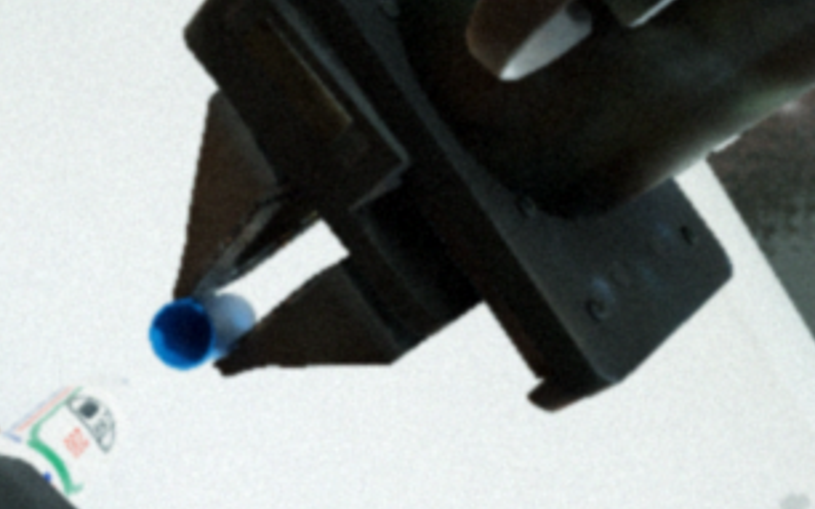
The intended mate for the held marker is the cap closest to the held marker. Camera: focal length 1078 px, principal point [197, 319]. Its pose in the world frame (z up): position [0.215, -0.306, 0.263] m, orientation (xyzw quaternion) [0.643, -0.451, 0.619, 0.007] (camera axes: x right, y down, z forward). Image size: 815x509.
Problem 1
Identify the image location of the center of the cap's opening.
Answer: [181, 335]
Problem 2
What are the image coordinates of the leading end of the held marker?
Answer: [123, 383]
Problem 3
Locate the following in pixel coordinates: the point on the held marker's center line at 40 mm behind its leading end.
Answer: [61, 445]
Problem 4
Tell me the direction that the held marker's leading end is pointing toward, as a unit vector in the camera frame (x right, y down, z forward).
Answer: [0.18, -0.19, 0.97]
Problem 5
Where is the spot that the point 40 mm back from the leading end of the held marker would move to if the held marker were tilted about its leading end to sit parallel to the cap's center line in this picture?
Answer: [31, 416]
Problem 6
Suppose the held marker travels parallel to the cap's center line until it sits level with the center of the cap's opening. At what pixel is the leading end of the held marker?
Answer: [167, 368]
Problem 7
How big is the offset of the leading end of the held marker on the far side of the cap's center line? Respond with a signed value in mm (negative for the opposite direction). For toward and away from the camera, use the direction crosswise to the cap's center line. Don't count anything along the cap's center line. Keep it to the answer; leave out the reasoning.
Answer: 5
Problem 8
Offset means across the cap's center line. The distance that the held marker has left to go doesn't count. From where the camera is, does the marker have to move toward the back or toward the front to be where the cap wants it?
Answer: front
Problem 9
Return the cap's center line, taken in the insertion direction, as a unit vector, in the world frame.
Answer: [0.74, -0.67, 0.06]
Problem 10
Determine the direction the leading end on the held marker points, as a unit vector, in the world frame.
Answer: [0.84, -0.54, 0.02]
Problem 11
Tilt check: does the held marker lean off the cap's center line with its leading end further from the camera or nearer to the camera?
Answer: further
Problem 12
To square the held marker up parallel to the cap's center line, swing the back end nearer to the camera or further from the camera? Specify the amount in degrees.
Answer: further, 5°
